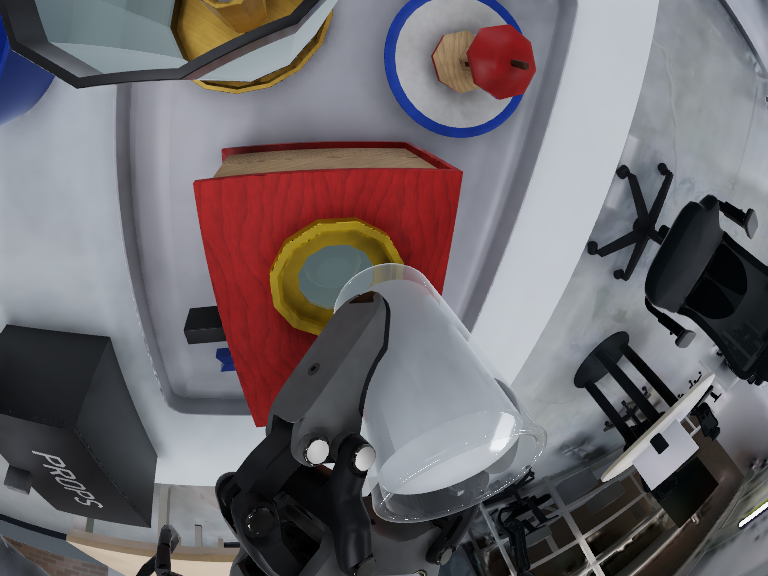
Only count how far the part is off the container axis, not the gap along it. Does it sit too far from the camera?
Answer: Yes.

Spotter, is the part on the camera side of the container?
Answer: No

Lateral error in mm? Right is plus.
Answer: 16.3 mm

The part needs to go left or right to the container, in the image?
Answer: Left
